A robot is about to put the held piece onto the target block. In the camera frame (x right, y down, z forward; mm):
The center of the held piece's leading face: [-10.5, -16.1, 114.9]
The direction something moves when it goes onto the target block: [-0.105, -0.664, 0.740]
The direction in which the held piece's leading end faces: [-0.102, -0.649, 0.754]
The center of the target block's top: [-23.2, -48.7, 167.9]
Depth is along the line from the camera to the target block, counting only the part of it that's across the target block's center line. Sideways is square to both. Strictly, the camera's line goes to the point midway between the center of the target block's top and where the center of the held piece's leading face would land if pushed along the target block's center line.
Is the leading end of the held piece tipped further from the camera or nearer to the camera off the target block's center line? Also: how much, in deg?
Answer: 1 degree further
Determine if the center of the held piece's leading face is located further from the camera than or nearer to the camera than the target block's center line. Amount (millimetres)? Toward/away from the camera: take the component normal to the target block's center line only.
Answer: 11 mm nearer
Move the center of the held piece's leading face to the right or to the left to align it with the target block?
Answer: Left
